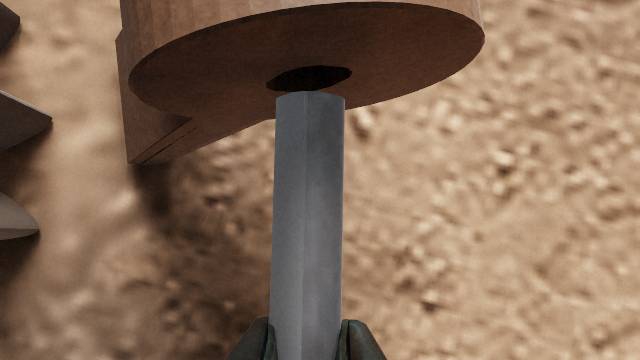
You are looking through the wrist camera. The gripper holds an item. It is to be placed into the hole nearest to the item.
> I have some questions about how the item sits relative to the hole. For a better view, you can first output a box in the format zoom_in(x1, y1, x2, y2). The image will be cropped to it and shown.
zoom_in(170, 0, 500, 330)
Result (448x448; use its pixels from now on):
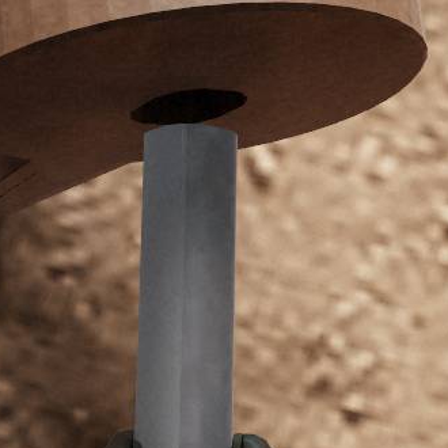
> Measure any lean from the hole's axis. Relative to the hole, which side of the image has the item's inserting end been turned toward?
Right
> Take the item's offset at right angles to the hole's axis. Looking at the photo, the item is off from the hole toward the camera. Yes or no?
Yes
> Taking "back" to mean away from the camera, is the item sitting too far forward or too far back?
too far forward
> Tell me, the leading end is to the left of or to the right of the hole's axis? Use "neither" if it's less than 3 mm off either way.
neither
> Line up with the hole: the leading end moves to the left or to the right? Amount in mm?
0.2 mm right
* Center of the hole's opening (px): (188, 108)
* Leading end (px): (190, 136)
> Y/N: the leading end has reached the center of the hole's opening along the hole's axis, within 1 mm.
No
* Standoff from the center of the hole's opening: 4.8 mm
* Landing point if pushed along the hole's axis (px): (185, 101)
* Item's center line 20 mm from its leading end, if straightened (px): (210, 285)
